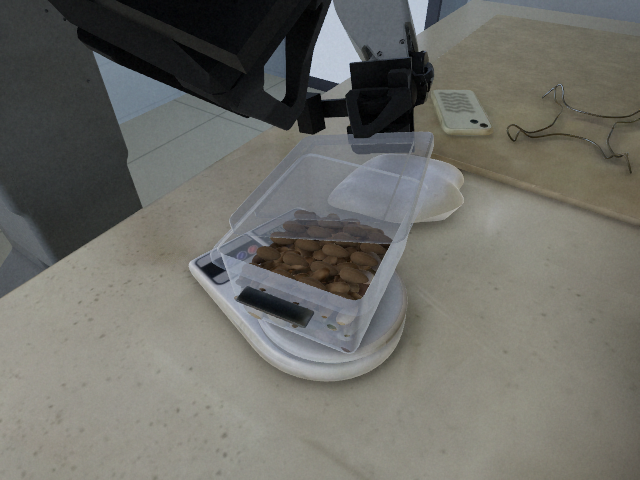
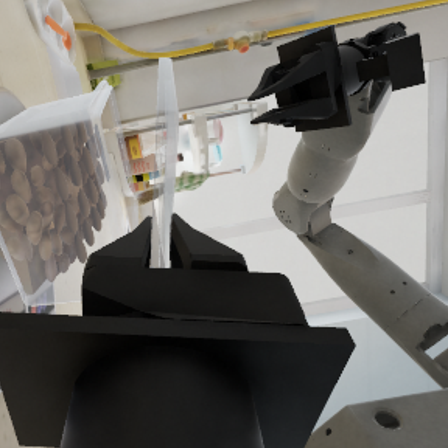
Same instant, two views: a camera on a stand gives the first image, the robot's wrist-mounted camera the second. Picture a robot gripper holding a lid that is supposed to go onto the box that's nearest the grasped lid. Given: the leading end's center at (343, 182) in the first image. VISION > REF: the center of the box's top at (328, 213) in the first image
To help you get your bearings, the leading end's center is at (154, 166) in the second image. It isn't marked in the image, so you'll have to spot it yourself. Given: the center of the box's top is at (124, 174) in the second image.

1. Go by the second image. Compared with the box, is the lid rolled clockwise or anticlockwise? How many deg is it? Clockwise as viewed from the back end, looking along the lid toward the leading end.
7° anticlockwise

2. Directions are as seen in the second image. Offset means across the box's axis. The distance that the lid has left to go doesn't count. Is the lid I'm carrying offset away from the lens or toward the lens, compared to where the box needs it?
It's offset toward the lens.

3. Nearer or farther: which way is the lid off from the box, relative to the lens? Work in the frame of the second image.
Nearer

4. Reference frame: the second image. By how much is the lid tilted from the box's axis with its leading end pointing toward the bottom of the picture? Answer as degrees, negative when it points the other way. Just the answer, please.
-13

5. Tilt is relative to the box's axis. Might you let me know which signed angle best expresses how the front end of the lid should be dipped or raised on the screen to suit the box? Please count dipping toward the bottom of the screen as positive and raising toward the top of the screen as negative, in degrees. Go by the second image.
+13°
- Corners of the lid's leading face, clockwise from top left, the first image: (306, 144), (435, 141), (404, 245), (226, 234)
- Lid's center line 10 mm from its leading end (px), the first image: (341, 171)
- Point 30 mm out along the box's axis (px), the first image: (329, 183)
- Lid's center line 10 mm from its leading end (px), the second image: (168, 167)
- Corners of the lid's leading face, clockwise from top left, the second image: (159, 55), (153, 187), (148, 316), (156, 117)
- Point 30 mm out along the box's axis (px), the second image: (162, 167)
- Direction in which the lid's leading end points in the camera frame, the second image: [-1.00, -0.04, 0.02]
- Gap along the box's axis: 23.9 mm
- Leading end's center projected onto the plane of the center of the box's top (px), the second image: (122, 172)
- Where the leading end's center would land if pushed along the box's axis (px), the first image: (342, 205)

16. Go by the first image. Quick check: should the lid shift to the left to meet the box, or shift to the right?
It should shift to the left.

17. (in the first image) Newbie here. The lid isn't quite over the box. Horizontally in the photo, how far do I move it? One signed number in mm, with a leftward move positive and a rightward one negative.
+11.5 mm

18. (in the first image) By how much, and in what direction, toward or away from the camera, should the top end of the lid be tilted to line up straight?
9° toward the camera

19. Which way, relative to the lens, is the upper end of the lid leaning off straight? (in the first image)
Away from the lens
